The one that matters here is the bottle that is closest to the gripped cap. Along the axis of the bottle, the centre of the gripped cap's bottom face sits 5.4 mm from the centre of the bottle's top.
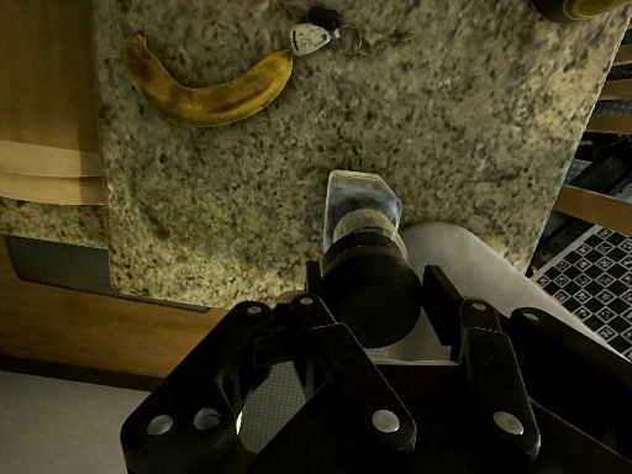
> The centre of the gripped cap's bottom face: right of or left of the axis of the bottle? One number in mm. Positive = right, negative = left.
-5.4
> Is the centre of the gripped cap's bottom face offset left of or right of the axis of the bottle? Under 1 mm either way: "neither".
left
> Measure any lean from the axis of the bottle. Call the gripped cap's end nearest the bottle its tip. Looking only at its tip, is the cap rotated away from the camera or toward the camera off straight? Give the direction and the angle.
Toward the camera, 10°
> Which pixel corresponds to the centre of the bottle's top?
(370, 262)
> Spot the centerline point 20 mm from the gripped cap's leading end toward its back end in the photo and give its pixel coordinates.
(367, 288)
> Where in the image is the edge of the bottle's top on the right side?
(406, 253)
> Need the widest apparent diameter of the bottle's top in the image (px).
73
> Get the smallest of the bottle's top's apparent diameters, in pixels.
65
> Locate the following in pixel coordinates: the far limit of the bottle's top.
(378, 293)
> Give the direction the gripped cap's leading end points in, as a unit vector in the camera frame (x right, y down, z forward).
[-0.01, -0.49, 0.87]
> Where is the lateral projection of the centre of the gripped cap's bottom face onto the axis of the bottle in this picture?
(371, 266)
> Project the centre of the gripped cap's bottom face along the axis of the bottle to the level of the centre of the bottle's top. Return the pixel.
(361, 263)
